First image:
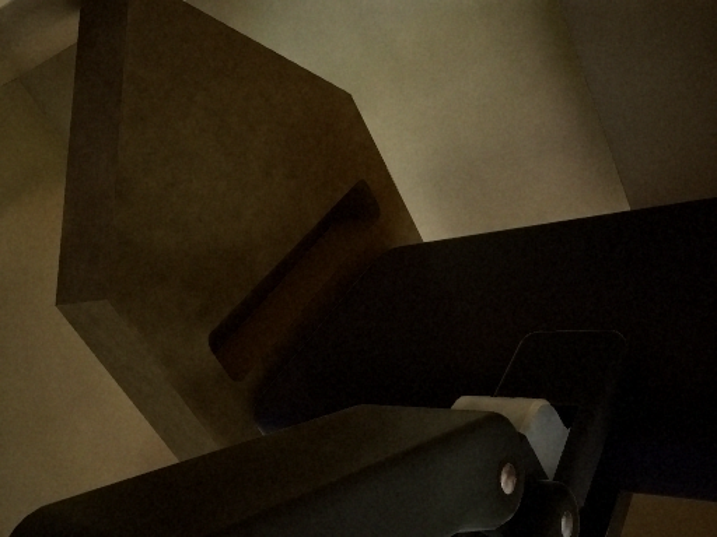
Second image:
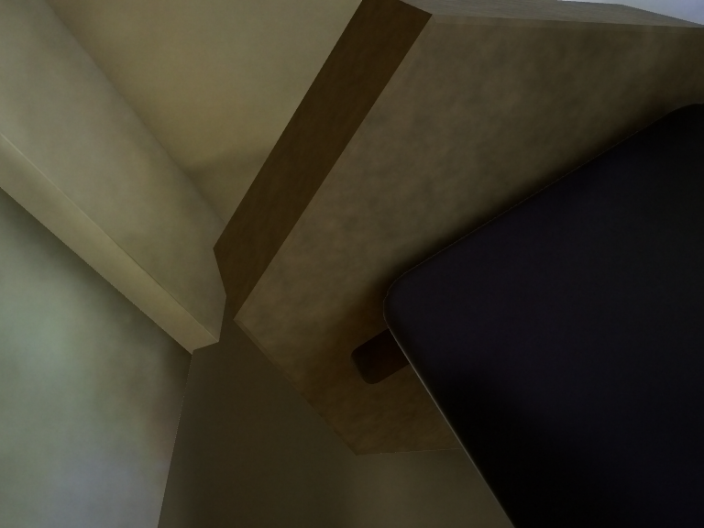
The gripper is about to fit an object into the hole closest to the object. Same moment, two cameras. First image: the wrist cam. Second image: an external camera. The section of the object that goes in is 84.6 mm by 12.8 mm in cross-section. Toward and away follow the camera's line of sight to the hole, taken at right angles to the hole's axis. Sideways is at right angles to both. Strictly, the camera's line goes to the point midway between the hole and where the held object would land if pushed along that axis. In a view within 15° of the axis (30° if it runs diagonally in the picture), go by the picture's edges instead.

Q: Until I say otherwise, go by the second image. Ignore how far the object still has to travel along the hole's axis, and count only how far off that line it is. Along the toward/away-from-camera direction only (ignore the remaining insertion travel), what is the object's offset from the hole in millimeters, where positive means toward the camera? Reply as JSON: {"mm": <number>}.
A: {"mm": 14.7}

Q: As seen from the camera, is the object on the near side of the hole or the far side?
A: near

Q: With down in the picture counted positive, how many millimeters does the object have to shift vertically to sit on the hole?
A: 16.4 mm
